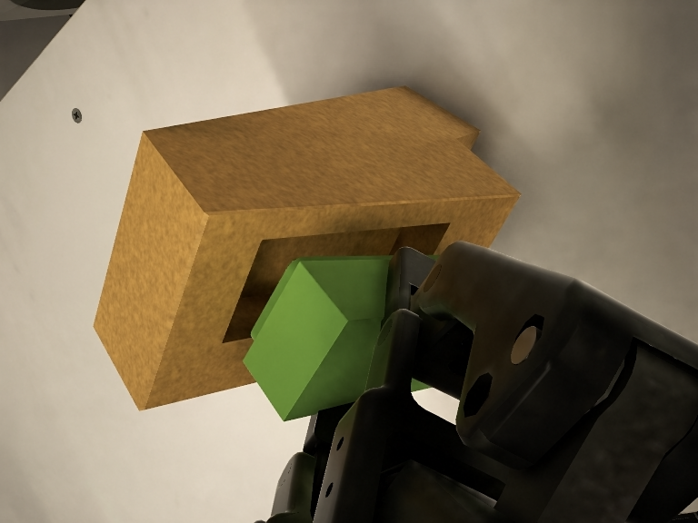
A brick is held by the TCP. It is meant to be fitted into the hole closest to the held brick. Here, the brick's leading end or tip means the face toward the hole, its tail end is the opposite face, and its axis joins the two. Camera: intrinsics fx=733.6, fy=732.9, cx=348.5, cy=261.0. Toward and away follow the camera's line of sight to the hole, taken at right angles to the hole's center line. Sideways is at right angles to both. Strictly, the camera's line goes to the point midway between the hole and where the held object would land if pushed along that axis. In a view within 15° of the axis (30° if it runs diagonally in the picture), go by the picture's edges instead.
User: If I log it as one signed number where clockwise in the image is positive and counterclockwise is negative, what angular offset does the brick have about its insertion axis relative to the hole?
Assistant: 7°

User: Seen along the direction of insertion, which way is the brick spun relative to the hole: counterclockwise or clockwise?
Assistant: It's spun clockwise.

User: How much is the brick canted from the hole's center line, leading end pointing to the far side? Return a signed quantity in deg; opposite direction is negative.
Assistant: -2

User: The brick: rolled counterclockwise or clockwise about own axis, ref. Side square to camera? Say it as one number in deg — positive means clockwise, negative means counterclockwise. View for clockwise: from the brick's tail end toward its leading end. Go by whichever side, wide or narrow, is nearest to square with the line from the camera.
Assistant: -34

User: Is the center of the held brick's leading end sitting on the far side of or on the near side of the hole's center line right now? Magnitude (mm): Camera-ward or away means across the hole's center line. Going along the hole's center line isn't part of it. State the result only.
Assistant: Far side, 2.3 mm

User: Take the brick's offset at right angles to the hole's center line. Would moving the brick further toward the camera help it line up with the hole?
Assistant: Yes

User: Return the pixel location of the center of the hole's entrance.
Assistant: (343, 279)

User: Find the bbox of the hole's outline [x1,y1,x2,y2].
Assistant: [221, 222, 450, 343]

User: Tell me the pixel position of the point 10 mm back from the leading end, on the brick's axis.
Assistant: (374, 318)

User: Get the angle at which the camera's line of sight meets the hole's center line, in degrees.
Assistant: 58°

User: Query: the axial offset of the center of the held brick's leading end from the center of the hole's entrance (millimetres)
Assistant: 3.6 mm

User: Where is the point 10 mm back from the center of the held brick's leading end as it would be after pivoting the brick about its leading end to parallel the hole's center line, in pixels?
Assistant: (374, 318)

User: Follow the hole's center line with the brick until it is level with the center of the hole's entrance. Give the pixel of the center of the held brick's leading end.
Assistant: (345, 283)
